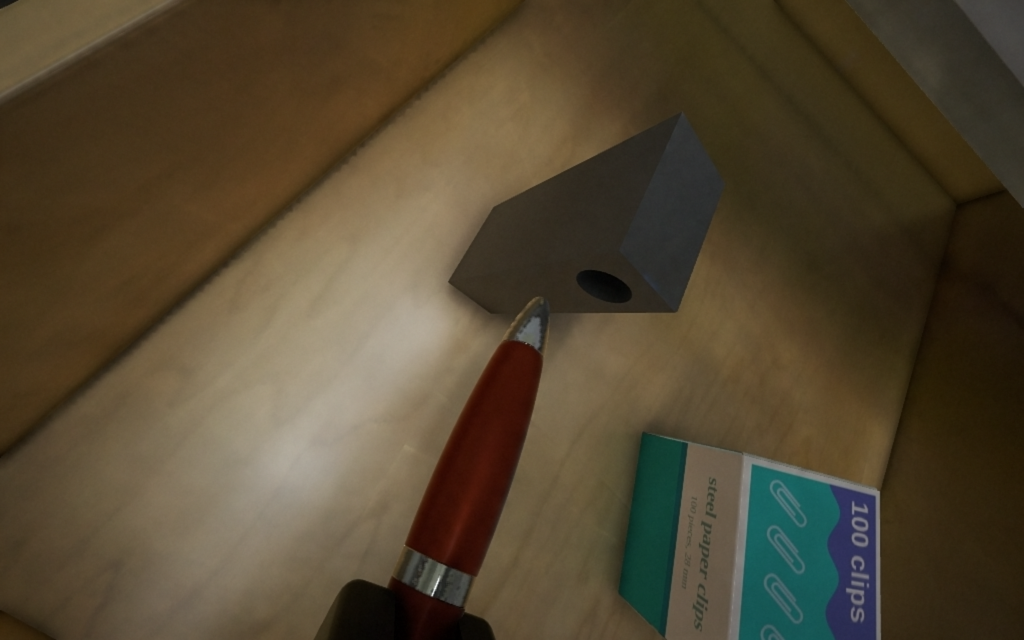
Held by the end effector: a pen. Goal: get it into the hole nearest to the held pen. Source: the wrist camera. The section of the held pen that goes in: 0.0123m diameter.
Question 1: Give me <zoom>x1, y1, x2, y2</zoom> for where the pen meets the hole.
<zoom>370, 180, 720, 530</zoom>
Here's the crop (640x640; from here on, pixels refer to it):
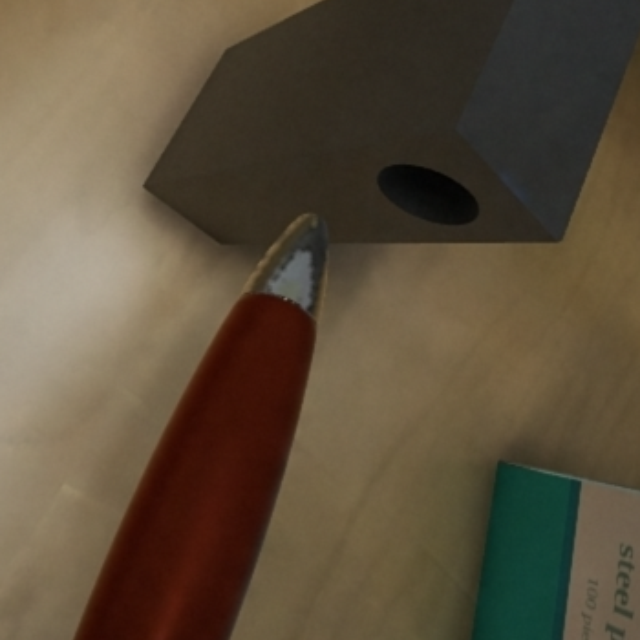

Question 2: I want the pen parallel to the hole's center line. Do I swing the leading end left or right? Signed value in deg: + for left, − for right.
-5

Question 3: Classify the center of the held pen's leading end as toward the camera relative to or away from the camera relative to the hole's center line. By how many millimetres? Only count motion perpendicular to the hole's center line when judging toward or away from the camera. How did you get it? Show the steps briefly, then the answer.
Leading end at (313, 222), hole at (426, 196)
Gap along the axis ≈ 14.3 mm
Pushed straight in, it lands at (358, 133)
Its miss has a component of 29.6 px toward the camera
Scale that way ≈ 3.53 px/mm
Offset = 29.6 / 3.53 = 8.4 mm
Final answer: Toward, 8.4 mm

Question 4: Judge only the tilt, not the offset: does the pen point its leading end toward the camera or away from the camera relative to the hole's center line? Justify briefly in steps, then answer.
If it were straight, the pen would be seen about 69° from end-on
It's seen about 51° from end-on
Its back end leans 69 - 51 = 18° toward the camera, so its leading end points away from the camera
Final answer: Away

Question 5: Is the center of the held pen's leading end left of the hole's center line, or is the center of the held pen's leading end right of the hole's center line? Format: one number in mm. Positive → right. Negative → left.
-12.2

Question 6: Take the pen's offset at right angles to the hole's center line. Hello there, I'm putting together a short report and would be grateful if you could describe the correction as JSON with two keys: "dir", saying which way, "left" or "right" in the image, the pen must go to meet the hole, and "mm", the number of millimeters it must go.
{"dir": "right", "mm": 12.2}

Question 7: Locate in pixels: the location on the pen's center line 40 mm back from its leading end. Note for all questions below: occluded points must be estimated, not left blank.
(187, 535)

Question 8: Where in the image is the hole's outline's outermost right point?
(476, 218)

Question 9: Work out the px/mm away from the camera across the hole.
3.3

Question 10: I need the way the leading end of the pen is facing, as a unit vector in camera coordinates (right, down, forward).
[0.34, -0.76, 0.56]

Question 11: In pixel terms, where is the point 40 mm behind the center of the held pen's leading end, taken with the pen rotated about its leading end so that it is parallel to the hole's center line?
(159, 525)
